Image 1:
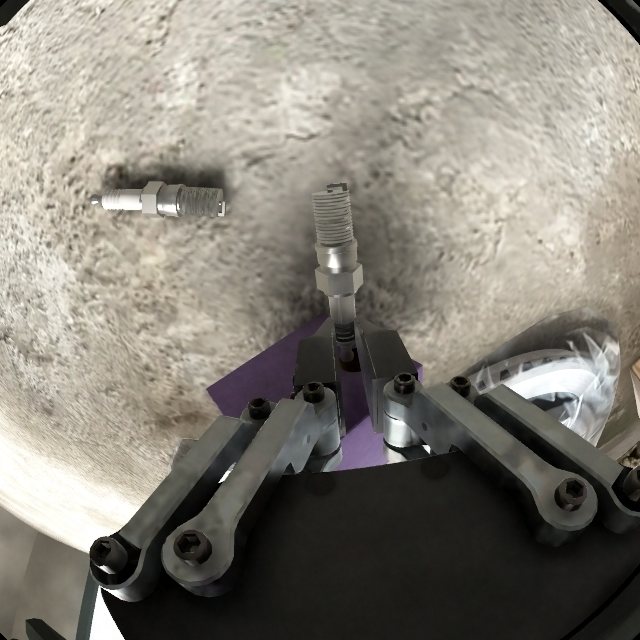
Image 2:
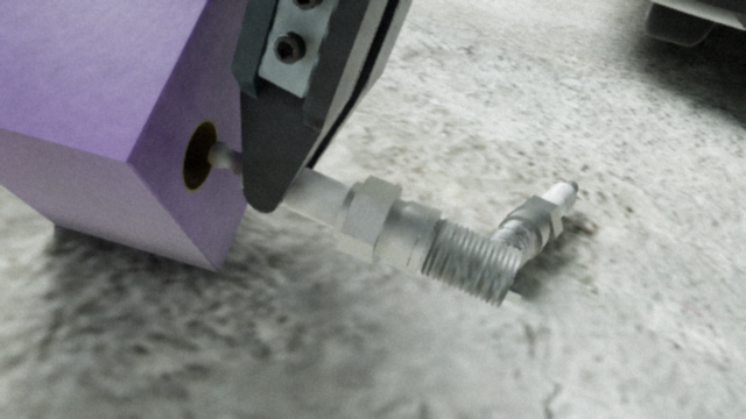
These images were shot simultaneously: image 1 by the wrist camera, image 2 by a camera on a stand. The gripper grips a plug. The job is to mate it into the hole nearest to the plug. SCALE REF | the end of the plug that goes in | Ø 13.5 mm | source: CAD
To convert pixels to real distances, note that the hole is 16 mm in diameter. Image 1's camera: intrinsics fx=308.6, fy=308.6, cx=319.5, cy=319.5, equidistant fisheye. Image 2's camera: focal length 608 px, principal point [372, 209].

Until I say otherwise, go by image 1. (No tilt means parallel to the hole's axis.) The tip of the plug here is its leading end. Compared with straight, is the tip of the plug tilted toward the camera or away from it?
The tip is tilted 5° toward the camera.
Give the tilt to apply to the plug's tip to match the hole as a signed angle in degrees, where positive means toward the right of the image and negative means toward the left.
+6°
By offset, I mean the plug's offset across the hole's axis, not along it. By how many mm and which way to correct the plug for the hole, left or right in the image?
4.0 mm right
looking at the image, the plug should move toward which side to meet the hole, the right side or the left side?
the right side
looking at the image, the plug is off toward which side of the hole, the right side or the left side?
the left side
